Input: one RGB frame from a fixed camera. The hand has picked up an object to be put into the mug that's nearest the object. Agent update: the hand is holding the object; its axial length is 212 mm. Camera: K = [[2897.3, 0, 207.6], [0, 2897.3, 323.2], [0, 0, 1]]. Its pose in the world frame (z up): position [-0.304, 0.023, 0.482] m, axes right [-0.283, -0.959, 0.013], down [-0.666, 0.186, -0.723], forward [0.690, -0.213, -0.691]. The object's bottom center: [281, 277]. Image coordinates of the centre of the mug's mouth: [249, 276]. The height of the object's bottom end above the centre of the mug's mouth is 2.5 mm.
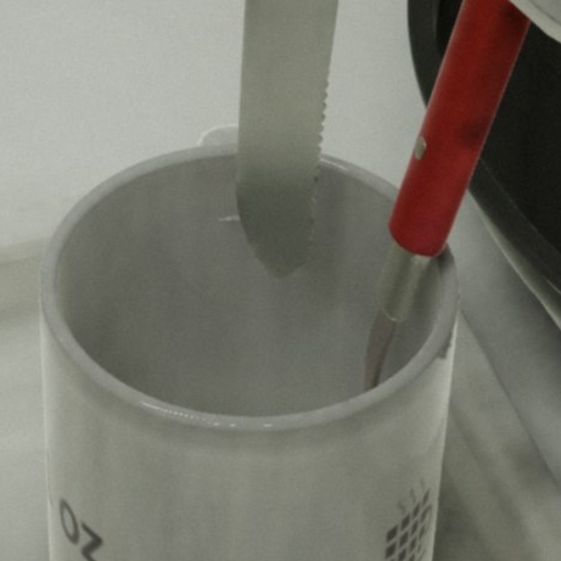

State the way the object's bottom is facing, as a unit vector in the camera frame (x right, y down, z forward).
[-0.04, 0.65, 0.76]

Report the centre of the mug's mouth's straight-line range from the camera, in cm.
56.1 cm

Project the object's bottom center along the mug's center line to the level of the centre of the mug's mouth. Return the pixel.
[280, 287]

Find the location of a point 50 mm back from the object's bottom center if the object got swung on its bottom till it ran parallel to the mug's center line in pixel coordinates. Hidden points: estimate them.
[289, 74]

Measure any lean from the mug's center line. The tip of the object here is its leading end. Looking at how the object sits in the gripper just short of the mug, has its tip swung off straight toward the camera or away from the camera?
Its tip has swung 5° away from the camera.

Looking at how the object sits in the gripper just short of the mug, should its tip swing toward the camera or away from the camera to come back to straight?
Its tip should swing 5° toward the camera.

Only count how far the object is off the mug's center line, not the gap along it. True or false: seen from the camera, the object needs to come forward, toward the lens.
False

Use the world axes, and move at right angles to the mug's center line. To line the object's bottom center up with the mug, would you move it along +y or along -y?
+y

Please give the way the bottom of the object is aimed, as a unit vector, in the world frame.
[0.10, 0.00, -1.00]

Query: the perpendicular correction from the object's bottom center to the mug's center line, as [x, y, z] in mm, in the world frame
[4.6, 4.9, 0.0]

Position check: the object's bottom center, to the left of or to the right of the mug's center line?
right

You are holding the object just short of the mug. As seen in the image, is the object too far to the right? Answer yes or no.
Yes

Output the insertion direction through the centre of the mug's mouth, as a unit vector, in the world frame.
[0.00, 0.00, -1.00]

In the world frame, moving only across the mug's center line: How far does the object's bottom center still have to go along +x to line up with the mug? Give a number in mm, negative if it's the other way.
4.6

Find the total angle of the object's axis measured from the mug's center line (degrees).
6°
